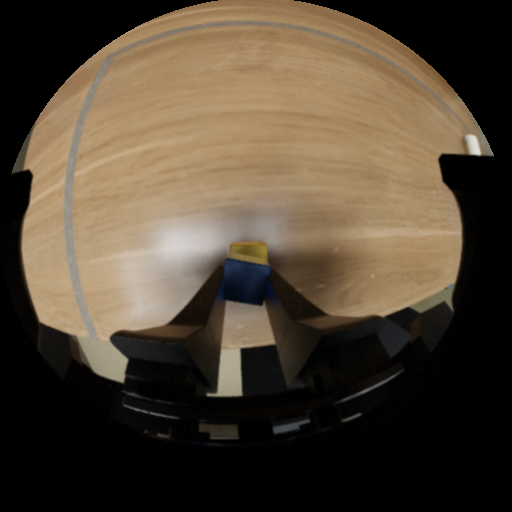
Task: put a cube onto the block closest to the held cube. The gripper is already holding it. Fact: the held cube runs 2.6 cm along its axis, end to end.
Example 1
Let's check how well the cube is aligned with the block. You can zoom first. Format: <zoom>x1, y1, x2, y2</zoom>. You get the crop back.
<zoom>190, 230, 290, 330</zoom>
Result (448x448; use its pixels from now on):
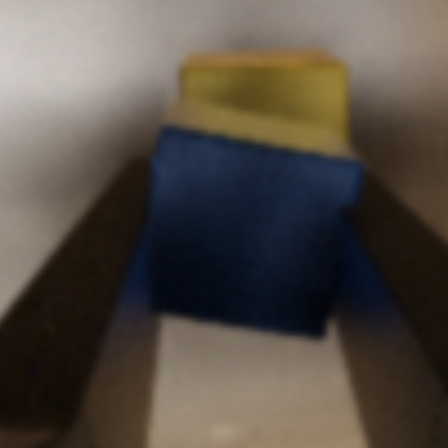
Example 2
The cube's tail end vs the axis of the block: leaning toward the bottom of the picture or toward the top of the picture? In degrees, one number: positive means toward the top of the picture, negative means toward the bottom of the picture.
1
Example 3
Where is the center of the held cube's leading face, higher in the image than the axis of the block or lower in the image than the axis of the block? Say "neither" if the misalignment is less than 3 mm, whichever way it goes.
lower
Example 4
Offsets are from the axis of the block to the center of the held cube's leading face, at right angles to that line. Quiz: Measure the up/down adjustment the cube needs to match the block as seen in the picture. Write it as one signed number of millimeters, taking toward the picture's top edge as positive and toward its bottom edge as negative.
+4.8 mm
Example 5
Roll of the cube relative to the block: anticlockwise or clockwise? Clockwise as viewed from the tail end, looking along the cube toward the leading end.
clockwise
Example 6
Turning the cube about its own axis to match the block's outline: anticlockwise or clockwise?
anticlockwise
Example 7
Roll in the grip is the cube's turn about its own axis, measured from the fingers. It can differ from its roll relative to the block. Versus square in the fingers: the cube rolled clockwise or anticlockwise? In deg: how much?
clockwise, 13 deg
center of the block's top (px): (266, 148)
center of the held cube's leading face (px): (239, 189)
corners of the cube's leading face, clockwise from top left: (171, 97), (335, 129), (303, 275), (144, 247)
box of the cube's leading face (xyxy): [144, 97, 335, 275]
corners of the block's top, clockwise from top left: (178, 67), (349, 61), (351, 224), (187, 232)
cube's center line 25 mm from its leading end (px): (245, 237)
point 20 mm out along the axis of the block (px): (275, 178)
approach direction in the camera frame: [-0.10, -0.16, 0.98]
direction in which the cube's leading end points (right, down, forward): [-0.10, -0.15, 0.98]
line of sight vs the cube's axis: 14 deg
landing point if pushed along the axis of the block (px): (237, 178)
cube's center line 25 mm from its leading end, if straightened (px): (244, 240)
